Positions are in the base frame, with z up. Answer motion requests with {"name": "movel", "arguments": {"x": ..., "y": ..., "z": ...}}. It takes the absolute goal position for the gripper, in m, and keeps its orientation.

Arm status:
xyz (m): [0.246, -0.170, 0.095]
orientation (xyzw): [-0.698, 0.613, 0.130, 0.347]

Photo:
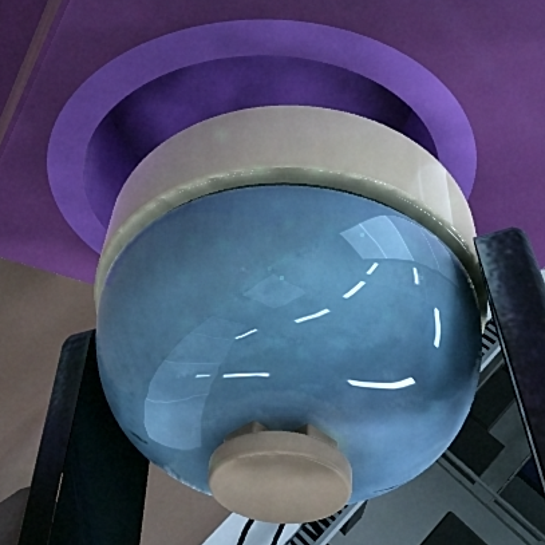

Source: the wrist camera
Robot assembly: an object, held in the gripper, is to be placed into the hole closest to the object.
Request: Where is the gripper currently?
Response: [0.246, -0.170, 0.095]
